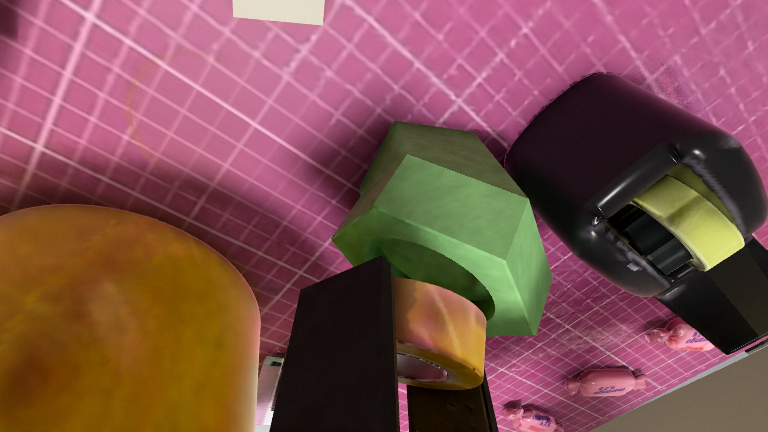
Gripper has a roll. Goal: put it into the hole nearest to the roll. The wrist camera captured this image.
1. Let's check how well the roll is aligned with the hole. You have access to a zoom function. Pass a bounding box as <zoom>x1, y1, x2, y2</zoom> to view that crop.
<zoom>310, 160, 580, 430</zoom>
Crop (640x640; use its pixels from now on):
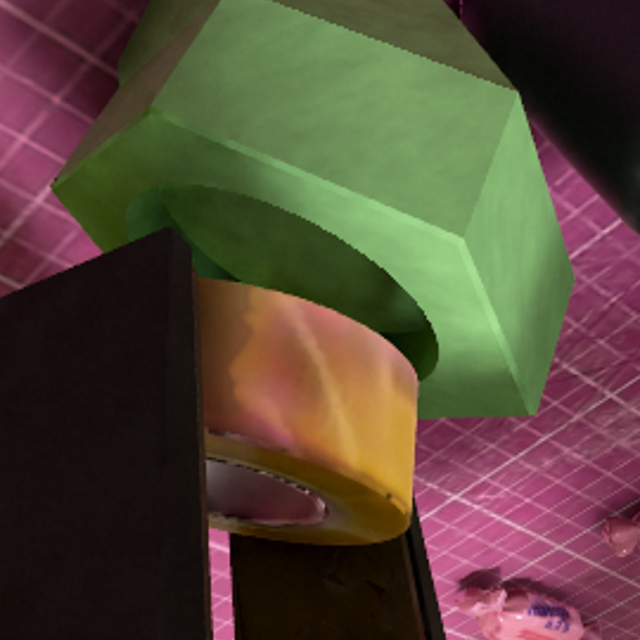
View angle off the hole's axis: 66 degrees
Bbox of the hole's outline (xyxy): [125, 184, 438, 388]
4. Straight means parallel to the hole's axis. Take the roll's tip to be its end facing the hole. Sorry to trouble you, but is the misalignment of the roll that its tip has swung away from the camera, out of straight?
Yes
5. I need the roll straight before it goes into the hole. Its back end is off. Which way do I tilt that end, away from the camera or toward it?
Away from the camera.
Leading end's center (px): (233, 358)
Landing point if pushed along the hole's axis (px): (273, 279)
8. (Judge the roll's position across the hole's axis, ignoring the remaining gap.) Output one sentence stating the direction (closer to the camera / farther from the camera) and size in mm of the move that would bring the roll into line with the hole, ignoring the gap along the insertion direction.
Move it 4.5 mm farther from the camera.
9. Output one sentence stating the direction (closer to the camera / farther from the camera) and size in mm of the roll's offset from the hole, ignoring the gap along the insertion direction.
The roll is 4.5 mm closer to the camera.
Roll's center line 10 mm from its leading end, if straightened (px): (197, 430)
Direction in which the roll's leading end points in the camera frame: [0.21, -0.80, 0.56]
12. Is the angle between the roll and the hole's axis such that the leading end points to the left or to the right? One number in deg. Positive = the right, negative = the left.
-15
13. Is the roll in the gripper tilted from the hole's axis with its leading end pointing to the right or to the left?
Left
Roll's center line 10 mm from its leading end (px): (219, 438)
